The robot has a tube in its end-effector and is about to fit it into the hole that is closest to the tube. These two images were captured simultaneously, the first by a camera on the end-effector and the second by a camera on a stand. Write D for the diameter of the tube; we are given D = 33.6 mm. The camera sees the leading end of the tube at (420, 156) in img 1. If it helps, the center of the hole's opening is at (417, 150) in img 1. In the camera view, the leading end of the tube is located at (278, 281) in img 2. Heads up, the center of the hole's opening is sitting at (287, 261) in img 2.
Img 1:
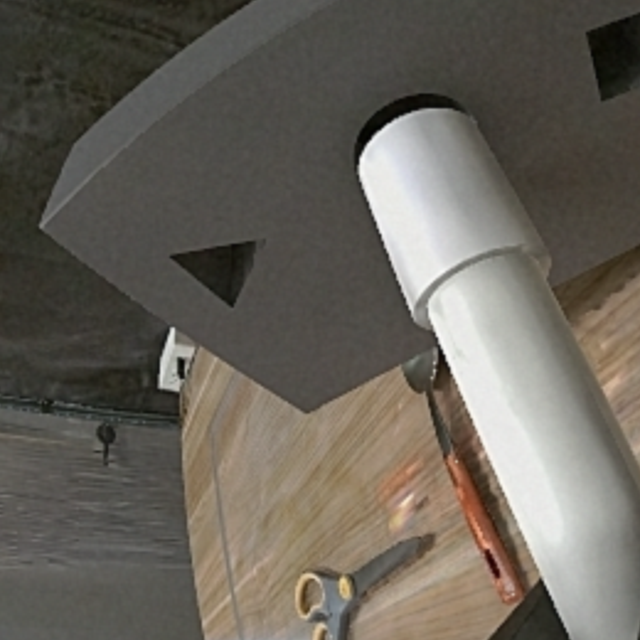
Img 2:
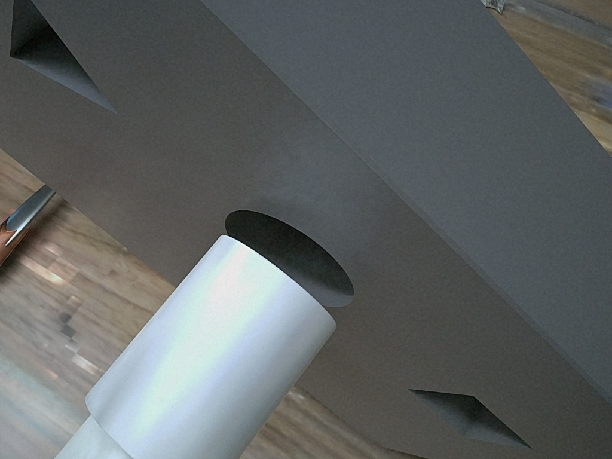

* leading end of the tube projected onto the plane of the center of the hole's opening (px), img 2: (292, 260)
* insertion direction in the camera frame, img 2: [0.50, -0.74, 0.44]
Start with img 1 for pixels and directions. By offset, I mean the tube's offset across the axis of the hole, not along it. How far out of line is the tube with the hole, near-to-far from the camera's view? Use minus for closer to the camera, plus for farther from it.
-2.3 mm
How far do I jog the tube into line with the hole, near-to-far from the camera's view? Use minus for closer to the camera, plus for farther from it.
+2.3 mm
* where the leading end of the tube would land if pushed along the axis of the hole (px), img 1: (414, 144)
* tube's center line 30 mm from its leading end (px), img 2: (192, 389)
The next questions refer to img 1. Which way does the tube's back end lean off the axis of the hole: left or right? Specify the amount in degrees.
0°
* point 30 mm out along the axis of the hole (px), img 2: (214, 369)
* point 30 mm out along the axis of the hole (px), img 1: (447, 216)
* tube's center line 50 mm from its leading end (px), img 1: (494, 313)
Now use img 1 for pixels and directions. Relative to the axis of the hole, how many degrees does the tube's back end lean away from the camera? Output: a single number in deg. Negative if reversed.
13
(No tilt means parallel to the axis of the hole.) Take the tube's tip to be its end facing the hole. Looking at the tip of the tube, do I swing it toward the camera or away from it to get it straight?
Away
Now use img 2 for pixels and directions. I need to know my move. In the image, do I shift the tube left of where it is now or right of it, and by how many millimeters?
Left of it, 0.9 mm
